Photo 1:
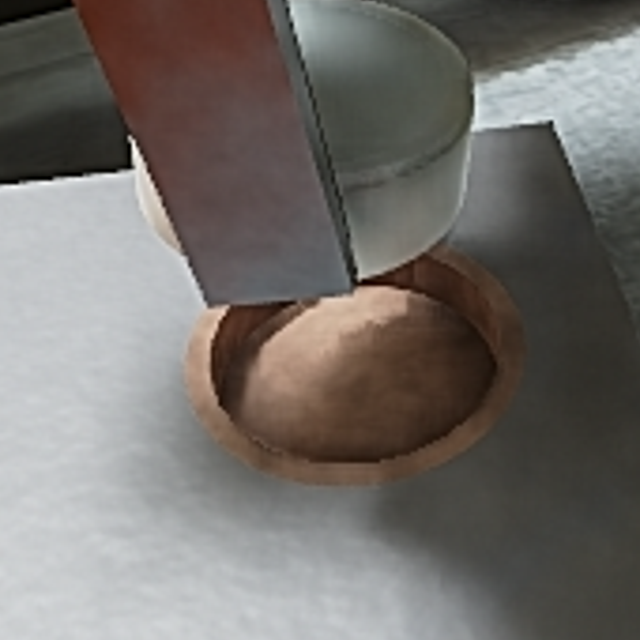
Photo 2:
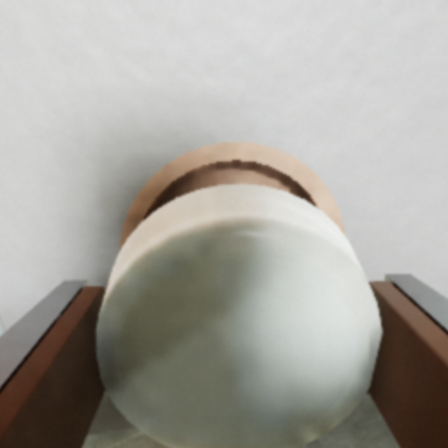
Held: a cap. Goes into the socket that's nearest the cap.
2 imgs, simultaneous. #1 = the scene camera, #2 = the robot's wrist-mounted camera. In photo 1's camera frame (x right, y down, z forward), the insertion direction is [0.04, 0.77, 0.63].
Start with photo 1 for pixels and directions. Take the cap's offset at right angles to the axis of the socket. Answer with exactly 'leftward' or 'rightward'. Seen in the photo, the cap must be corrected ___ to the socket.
rightward
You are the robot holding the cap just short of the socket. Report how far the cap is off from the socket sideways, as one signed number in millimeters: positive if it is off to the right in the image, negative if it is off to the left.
-4.2 mm
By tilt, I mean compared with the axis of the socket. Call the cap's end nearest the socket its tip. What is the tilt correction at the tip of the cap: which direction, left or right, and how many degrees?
Right, 5.9°
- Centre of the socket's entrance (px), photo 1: (355, 343)
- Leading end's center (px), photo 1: (303, 178)
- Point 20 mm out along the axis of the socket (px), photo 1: (344, 242)
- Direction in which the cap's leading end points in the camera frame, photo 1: [-0.06, 0.77, 0.63]
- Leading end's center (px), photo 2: (232, 306)
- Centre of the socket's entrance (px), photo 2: (230, 262)
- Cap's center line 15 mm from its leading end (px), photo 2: (235, 360)
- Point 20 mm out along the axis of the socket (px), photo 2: (233, 300)
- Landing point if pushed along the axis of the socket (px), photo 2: (227, 244)
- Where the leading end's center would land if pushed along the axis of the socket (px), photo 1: (326, 347)
